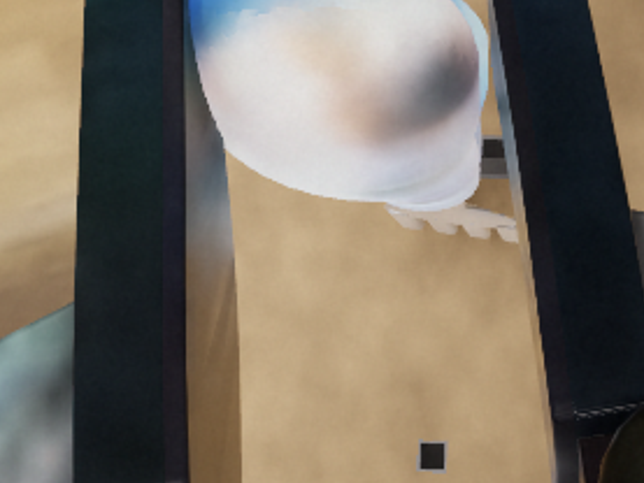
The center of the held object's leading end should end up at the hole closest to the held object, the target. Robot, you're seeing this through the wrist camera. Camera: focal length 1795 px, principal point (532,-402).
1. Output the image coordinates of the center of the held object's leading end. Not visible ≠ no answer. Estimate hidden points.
(463,230)

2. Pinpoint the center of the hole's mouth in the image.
(441,155)

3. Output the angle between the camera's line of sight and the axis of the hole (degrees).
8

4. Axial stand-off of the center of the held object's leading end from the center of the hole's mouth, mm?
Hard to tell when looking along the axis: probably 0 to 27 mm. A side view would settle it.

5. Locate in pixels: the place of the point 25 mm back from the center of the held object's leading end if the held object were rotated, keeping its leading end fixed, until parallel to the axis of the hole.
(451,260)

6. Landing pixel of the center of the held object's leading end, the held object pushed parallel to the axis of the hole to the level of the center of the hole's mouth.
(464,226)

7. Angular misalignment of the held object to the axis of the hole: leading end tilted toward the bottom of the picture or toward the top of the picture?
Down

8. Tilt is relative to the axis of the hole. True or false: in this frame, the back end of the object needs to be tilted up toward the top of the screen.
False

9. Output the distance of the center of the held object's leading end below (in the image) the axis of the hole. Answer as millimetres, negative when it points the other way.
10

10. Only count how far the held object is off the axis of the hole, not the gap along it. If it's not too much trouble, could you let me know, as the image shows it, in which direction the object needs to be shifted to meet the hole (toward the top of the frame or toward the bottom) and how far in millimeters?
Toward the top of the frame, 10 mm

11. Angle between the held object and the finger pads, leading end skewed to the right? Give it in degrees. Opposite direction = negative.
4

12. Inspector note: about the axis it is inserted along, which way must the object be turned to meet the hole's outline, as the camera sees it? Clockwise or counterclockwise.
counterclockwise

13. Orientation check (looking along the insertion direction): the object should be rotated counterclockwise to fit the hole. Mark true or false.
True

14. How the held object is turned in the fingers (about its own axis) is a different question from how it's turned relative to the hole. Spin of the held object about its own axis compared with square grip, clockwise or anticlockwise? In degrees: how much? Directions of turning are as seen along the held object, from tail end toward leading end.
17° clockwise

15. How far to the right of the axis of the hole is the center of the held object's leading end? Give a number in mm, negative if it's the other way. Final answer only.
3

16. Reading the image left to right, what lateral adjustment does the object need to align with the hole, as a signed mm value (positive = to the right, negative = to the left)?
-3 mm

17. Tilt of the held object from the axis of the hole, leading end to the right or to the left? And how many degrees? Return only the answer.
1° right

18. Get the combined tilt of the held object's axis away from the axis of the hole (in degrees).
14
